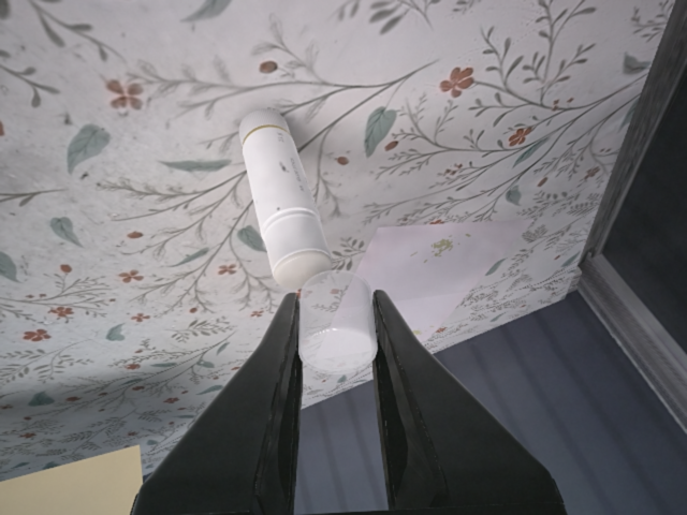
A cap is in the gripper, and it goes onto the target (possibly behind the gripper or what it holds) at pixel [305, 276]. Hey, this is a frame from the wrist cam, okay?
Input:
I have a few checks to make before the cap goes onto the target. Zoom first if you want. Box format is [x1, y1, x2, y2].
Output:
[240, 210, 420, 390]
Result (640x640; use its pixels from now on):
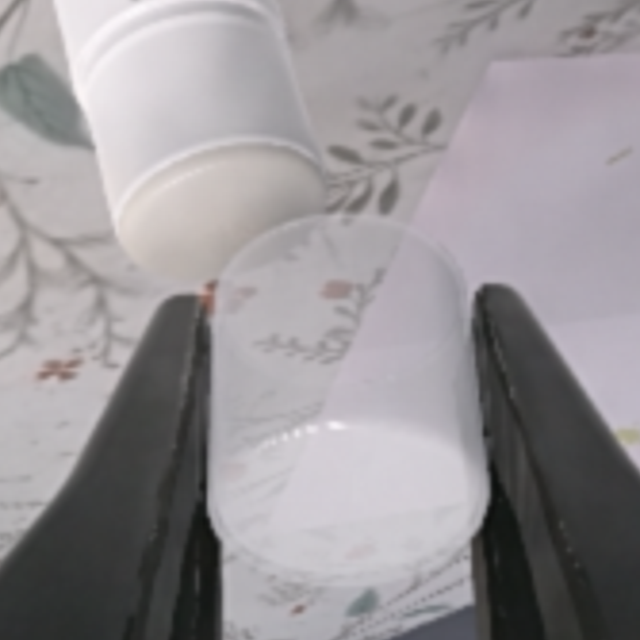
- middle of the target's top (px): (232, 236)
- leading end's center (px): (340, 304)
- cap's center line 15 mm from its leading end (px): (345, 420)
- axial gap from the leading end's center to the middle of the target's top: 11.1 mm
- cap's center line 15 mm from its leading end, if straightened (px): (383, 435)
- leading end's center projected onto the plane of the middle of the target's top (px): (312, 217)
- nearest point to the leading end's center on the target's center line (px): (257, 325)
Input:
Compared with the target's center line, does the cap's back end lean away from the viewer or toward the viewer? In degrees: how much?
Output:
16° toward
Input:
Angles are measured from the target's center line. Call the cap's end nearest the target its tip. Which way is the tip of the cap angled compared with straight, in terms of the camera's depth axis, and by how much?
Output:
Away from the camera, 16°
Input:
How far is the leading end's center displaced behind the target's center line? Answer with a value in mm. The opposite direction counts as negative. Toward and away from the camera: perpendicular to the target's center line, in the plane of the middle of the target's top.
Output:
+1.1
